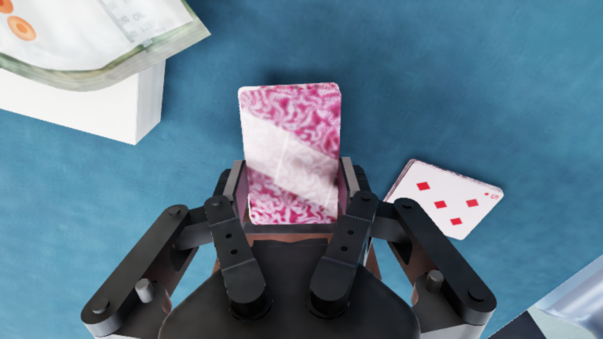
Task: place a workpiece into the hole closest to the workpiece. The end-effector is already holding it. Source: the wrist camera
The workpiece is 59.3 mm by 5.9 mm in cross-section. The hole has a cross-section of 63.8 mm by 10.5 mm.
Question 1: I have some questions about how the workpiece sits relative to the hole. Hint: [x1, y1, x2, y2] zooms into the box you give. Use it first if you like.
[180, 40, 410, 270]
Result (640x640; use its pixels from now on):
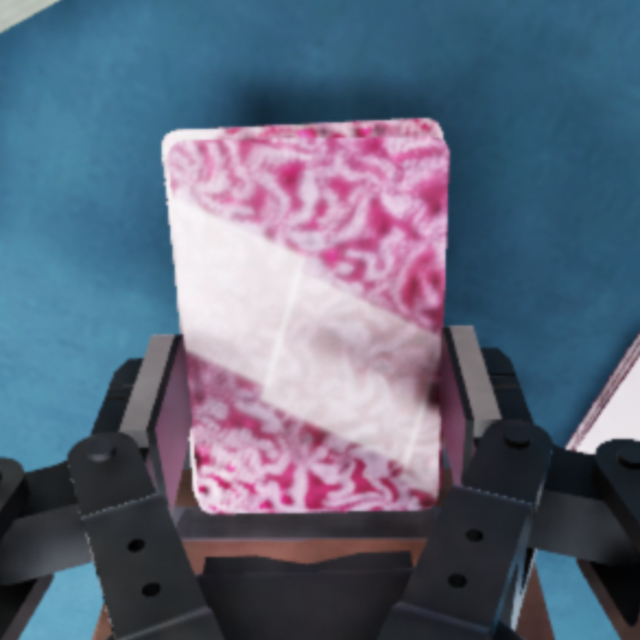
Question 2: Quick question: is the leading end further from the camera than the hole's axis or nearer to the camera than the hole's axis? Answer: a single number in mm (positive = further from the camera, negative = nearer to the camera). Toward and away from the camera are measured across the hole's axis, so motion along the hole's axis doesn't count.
4
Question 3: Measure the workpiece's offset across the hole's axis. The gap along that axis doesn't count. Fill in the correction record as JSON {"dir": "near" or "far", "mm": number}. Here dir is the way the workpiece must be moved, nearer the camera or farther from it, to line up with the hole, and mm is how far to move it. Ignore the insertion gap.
{"dir": "near", "mm": 4}
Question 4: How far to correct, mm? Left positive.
2 mm
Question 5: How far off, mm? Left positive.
-2 mm
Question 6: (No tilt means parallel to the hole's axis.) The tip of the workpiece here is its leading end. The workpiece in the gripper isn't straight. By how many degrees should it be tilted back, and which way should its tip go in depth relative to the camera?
10.6°, tip away from the camera
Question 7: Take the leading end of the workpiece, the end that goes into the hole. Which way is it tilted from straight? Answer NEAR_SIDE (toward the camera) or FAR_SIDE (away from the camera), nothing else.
NEAR_SIDE
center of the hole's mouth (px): (309, 522)
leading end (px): (319, 506)
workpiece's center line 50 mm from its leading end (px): (311, 310)
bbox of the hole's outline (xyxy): [176, 507, 444, 538]
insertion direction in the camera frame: [0.01, 0.85, 0.53]
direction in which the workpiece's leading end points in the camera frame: [0.03, 0.93, 0.36]
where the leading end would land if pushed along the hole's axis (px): (319, 512)
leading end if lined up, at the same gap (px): (309, 517)
